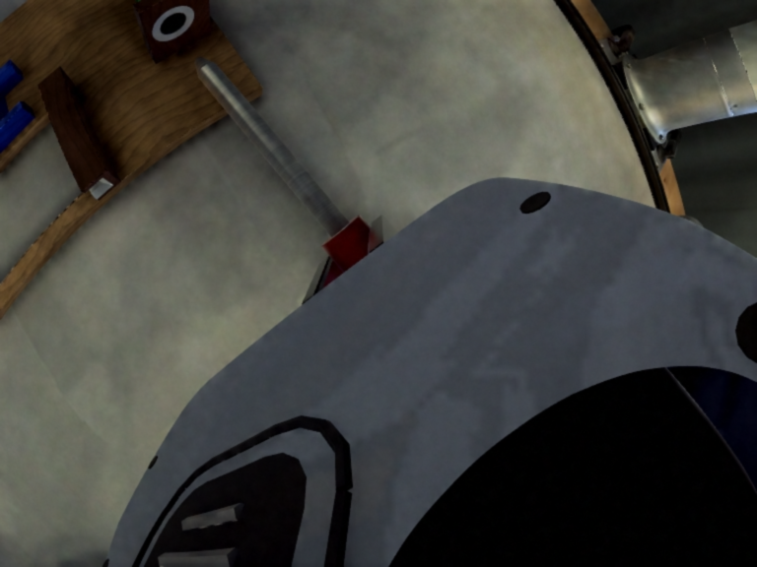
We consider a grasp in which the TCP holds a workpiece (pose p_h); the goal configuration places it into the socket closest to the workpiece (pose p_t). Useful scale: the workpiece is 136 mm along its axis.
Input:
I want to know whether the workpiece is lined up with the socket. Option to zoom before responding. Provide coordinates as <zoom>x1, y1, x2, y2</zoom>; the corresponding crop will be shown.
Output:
<zoom>130, 0, 270, 140</zoom>
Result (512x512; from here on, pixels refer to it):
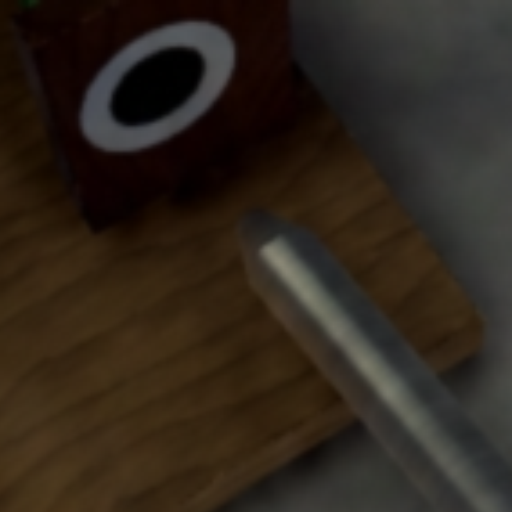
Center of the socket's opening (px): (157, 87)
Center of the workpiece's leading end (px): (248, 219)
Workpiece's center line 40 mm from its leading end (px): (438, 445)
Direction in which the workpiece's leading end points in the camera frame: [-0.62, -0.74, -0.26]
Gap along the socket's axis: 28.0 mm
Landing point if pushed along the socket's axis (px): (156, 83)
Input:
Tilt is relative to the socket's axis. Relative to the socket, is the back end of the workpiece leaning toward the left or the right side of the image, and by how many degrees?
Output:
Toward the right side, 4 degrees
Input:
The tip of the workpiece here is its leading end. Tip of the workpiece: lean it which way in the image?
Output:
Right
